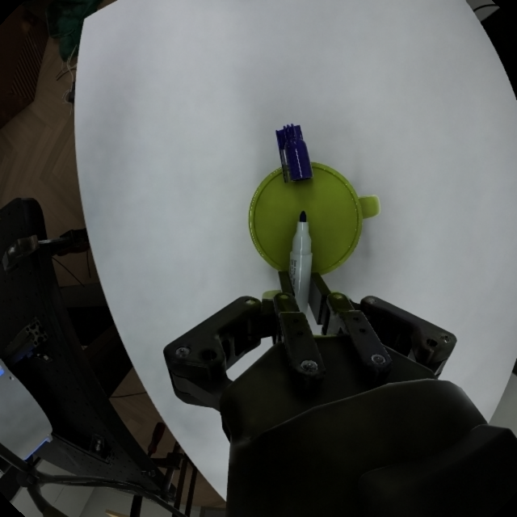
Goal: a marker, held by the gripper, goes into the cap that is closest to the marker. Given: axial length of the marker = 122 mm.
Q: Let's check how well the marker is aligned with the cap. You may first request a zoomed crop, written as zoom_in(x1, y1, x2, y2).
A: zoom_in(260, 170, 360, 270)
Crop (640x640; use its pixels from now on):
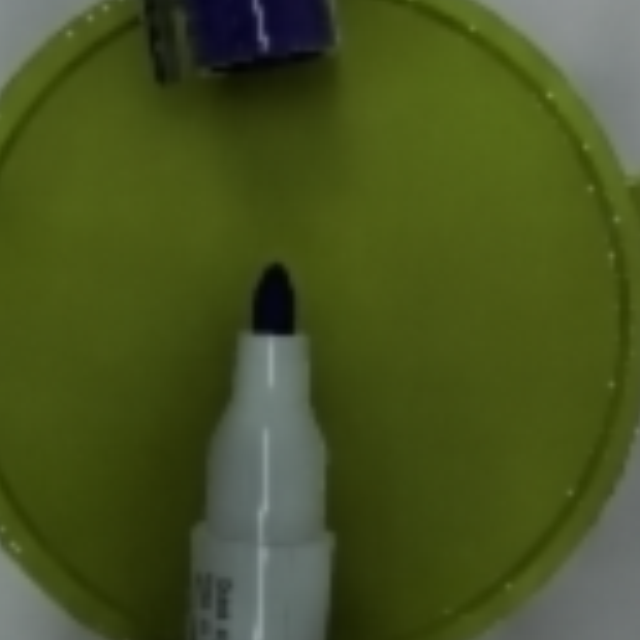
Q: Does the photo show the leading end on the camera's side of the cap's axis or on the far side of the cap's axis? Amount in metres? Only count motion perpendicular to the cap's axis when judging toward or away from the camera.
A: Can't tell exactly from this view: somewhere between 0.0180 m to the camera's side and 0.0050 m to the far side. I'd look again from closer, or from another side.
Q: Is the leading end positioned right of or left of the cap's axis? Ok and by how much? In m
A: left, 0.0030 m
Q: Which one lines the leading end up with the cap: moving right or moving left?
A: right
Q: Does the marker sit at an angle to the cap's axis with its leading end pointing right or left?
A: right
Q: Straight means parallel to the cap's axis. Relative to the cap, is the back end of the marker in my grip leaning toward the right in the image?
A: No
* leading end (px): [275, 262]
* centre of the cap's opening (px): [268, 61]
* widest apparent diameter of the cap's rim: 126 px
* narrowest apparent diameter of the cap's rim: 12 px
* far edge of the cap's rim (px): [269, 67]
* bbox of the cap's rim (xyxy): [206, 49, 330, 73]
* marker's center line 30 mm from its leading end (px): [262, 545]
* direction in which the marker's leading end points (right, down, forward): [0.02, -0.98, -0.21]
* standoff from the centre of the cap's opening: 0.0209 m
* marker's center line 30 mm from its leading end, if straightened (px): [320, 541]
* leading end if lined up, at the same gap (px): [304, 257]
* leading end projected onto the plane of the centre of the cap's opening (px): [240, 65]
